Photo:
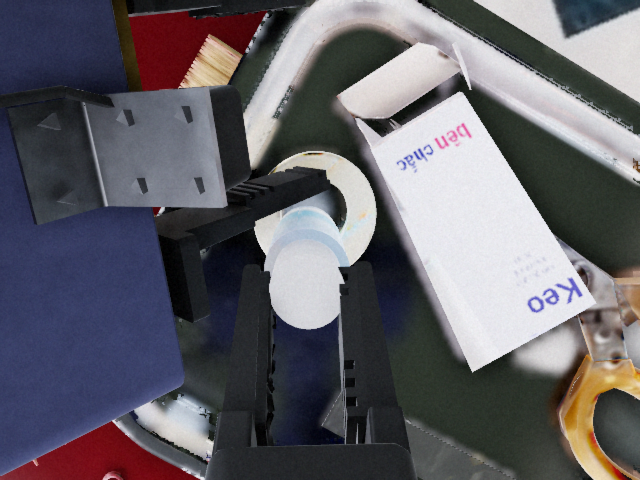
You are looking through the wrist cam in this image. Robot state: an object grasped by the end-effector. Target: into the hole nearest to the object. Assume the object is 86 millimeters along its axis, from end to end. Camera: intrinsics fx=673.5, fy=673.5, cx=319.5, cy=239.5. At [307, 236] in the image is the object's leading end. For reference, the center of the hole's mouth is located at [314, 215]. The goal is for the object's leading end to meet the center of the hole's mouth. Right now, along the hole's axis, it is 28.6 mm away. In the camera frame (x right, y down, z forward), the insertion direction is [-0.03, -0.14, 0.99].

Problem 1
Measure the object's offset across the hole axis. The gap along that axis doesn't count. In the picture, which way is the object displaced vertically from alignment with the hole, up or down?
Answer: Down
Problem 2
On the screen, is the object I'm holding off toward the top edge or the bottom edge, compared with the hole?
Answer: bottom
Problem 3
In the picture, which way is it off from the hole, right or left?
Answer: left
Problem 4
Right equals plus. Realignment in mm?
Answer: 3.1 mm
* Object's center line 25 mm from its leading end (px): [307, 247]
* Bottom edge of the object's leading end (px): [307, 267]
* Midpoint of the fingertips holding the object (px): [307, 287]
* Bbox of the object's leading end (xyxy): [276, 205, 338, 266]
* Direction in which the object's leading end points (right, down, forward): [-0.02, -0.14, 0.99]
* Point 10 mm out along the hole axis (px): [315, 218]
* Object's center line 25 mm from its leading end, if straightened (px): [307, 247]
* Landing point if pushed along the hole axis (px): [306, 226]
